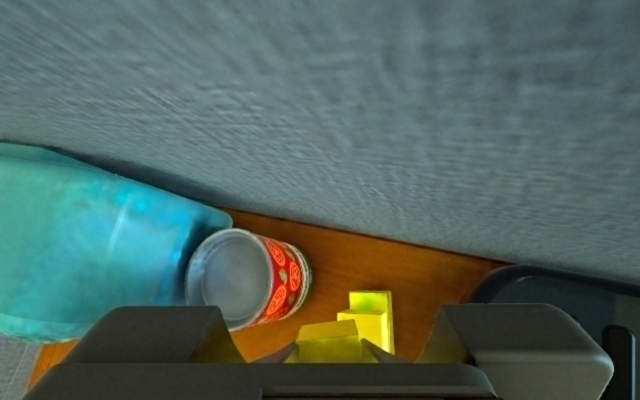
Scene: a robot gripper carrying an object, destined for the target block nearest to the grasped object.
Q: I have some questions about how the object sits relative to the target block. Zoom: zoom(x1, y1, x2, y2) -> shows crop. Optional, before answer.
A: zoom(270, 270, 400, 400)
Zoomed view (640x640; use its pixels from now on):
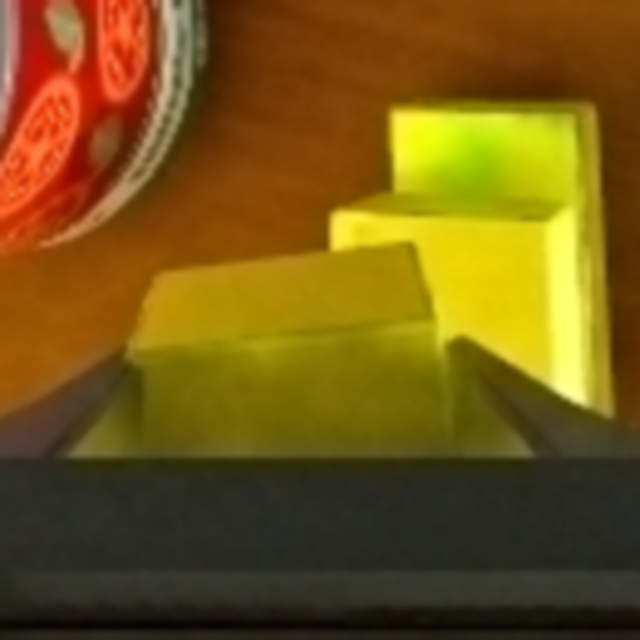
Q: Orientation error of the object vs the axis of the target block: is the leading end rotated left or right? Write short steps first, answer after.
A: Leading end at (302, 390)
10 mm back along its center line: (302, 425)
If it were straight, that would be at (276, 411)
The difference has a component of 25.1 px right
At about 9.4 px/mm, that's 25.1 / 9.4 = 2.7 mm
Its rear end leans asin(2.7 / 10) = 16° that way, so its leading end points left
So: Left
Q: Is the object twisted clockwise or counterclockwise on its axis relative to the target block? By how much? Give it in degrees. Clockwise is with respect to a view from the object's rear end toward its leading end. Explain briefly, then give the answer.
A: Across its leading end, its midline runs from (166, 406) to (438, 375)
Matched to the target block, that would run from (165, 391) to (439, 390)
So it's rolled about 6° counterclockwise
So: Counterclockwise, 6°
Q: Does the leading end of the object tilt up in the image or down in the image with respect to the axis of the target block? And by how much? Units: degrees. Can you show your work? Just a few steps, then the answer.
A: Leading end at (302, 390)
10 mm back along its center line: (302, 425)
If it were straight, that would be at (276, 411)
The difference has a component of 13.1 px down in the image
At about 10.75 px/mm, that's 13.1 / 10.75 = 1.2 mm
Its rear end leans asin(1.2 / 10) = 7° that way, so its leading end points up in the image
So: Up, 7°
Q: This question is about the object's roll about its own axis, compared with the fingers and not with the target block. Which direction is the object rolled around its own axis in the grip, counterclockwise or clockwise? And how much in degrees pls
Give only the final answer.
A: Counterclockwise, 6°
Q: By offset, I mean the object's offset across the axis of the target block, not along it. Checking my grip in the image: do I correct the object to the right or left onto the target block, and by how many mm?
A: Right, 9.9 mm
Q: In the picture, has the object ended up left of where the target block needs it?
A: Yes
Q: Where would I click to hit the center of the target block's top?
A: (441, 344)
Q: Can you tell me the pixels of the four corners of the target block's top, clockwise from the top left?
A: (328, 209), (552, 217), (565, 493), (331, 471)
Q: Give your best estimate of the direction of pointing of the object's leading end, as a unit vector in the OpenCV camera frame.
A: [0.04, 0.15, 0.99]
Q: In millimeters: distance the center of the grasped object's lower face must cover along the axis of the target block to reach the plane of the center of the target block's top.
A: Hard to tell from nearly end-on: about 15 to 36 mm. A look from the side would help.
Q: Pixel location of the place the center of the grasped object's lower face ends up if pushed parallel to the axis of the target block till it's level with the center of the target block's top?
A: (365, 342)
